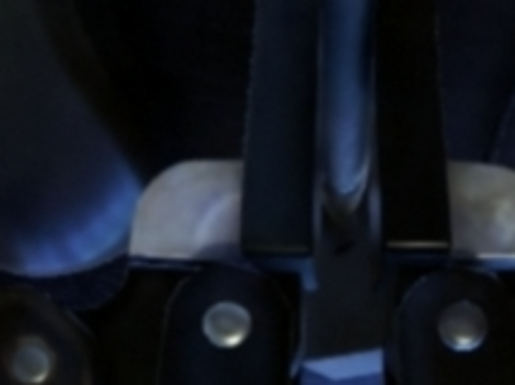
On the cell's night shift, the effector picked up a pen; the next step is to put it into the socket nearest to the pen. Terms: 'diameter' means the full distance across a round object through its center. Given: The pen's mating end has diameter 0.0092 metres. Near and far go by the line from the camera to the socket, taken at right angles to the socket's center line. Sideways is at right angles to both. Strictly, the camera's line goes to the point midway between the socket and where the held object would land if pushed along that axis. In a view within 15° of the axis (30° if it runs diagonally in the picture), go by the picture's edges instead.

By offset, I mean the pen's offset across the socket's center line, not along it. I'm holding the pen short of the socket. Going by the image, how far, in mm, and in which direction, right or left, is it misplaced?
3.2 mm, right
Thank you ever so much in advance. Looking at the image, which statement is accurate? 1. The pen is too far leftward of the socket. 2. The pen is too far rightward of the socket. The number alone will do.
2
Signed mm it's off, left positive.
-3.2 mm
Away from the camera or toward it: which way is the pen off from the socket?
away
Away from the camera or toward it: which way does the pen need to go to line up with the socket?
toward
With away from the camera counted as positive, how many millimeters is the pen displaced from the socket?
1.1 mm
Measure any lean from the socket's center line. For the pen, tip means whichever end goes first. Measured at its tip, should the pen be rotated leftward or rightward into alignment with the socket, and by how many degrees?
Rightward, 11°
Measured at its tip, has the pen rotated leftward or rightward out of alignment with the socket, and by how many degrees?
Leftward, 11°
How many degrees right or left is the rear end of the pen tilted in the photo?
11° right.
